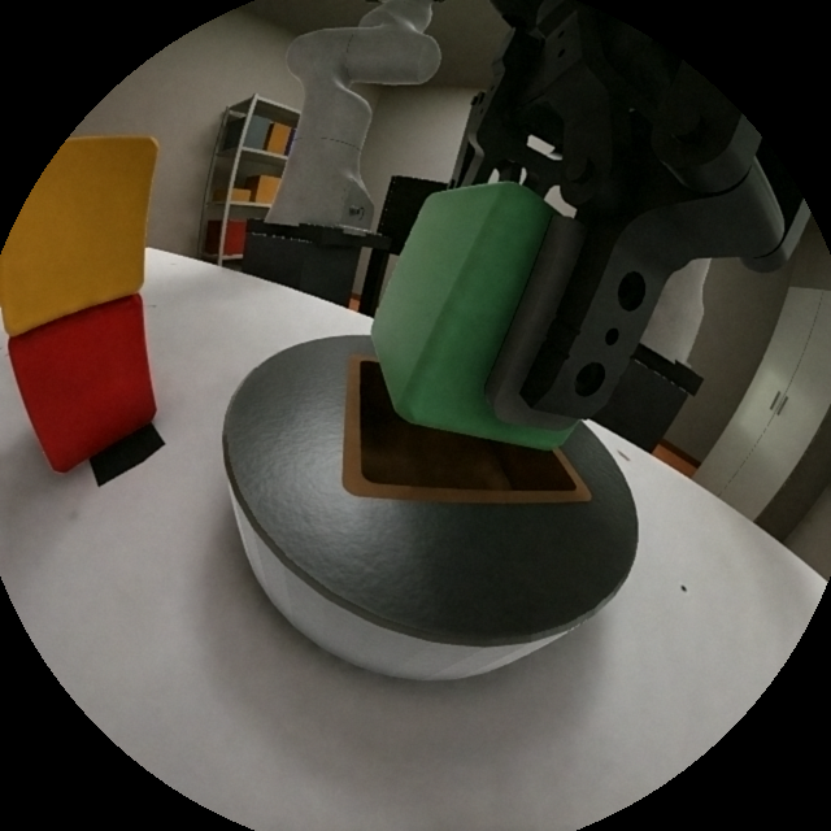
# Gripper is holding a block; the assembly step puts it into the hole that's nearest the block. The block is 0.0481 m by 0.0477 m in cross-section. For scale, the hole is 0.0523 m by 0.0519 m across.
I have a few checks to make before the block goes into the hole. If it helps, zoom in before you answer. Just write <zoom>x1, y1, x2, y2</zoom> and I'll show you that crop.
<zoom>240, 150, 750, 660</zoom>
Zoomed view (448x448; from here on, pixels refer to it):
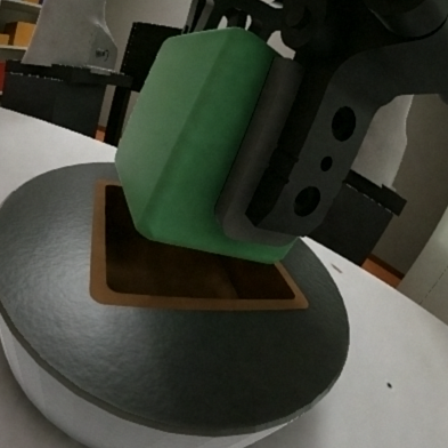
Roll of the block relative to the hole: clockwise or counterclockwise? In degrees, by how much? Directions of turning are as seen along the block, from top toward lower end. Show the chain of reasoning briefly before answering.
Across its lower end, its midline runs from (120, 190) to (242, 225)
Matched to the hole, that would run from (119, 187) to (245, 228)
So it's rolled about 5° counterclockwise
Final answer: counterclockwise, 5°
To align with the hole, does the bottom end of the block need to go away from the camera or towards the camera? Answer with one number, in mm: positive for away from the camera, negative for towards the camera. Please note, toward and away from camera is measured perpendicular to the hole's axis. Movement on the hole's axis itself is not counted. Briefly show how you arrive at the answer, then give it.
Lower end at (190, 209), hole at (192, 234)
Gap along the axis ≈ 3.7 mm
Pushed straight in, it lands at (186, 219)
Its miss has a component of 11.9 px away from the camera
Scale that way ≈ 1.47 px/mm
Offset = 11.9 / 1.47 = 8.1 mm
Final answer: -8.1
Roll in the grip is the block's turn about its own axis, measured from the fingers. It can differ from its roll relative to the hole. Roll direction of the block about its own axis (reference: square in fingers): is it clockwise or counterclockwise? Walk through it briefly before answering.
Across its lower end, its midline runs from (120, 190) to (242, 225)
Square in the fingers, that would run from (119, 186) to (245, 229)
So it's rolled about 6° counterclockwise
Final answer: counterclockwise
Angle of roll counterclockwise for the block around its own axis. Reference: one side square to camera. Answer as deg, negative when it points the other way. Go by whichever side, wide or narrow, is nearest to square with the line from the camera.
33
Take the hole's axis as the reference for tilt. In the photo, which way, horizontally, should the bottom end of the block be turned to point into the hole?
Right
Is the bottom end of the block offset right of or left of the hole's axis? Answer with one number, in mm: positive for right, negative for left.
-3.4
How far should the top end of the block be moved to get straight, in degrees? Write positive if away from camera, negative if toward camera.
-4°
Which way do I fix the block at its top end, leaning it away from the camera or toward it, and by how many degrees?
Toward the camera, 4°
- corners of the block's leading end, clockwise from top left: (111, 161), (216, 194), (277, 268), (135, 241)
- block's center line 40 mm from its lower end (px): (250, 95)
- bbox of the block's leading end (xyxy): [111, 161, 277, 268]
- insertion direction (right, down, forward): [-0.26, 0.81, 0.52]
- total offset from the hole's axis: 8.8 mm
